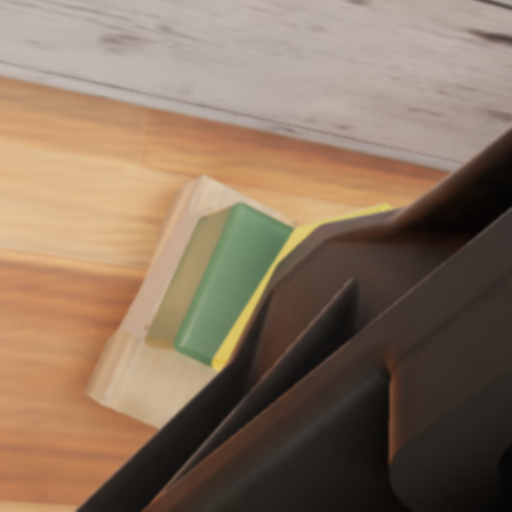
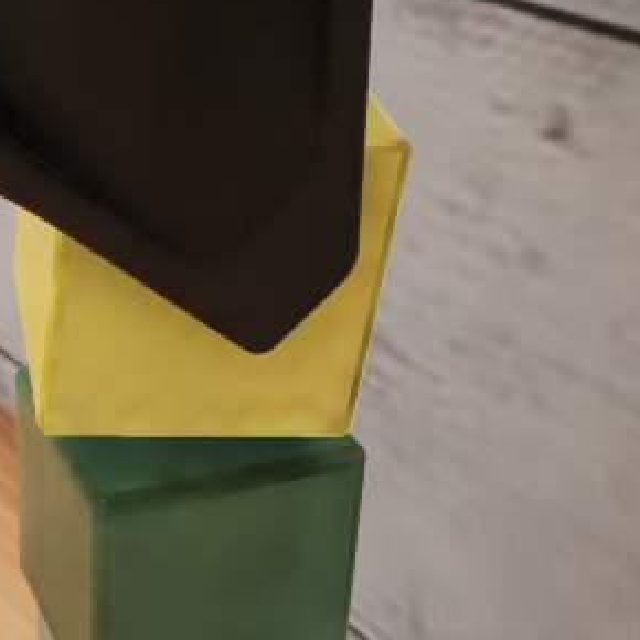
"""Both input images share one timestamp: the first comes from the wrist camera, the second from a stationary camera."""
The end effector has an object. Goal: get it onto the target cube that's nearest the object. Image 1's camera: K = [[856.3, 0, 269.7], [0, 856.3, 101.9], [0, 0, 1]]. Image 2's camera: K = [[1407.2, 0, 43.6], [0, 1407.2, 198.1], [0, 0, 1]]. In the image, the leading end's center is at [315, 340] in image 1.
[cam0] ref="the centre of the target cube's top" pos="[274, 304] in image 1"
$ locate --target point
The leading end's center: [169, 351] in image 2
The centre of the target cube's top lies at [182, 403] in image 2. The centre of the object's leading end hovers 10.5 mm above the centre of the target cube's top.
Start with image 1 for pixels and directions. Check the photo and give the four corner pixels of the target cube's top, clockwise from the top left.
[238, 197], [366, 262], [310, 413], [172, 349]

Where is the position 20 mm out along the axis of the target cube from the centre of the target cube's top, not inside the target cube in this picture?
[315, 303]

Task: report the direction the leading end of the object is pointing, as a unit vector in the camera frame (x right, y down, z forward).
[-0.42, 0.25, 0.87]

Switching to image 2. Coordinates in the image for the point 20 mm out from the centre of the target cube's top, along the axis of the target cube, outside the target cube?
[187, 234]

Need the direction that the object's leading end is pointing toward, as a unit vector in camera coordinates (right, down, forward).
[-0.08, 0.89, 0.45]

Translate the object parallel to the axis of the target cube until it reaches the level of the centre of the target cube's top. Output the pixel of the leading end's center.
[167, 441]

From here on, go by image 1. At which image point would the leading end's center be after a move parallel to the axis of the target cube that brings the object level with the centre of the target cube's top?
[293, 338]

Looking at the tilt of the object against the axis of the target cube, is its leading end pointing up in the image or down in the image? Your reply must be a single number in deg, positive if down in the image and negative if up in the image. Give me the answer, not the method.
3

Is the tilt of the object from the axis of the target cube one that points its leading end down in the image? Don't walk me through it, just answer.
yes

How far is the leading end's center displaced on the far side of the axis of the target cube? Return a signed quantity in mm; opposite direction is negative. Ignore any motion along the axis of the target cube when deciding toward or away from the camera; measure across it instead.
4.1

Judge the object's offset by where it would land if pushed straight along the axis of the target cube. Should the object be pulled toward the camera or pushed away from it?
pulled

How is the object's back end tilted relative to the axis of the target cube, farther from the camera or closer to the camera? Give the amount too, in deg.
farther, 6°

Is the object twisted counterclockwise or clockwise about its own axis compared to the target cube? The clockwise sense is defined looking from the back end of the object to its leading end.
clockwise

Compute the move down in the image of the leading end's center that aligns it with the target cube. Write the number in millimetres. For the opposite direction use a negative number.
-6.0

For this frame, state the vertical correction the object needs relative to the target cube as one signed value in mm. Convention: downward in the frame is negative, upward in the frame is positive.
+6.0 mm

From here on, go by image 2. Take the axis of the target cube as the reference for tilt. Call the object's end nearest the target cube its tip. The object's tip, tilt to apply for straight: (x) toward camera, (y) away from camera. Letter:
x

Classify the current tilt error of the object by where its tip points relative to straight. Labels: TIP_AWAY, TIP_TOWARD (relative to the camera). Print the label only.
TIP_AWAY
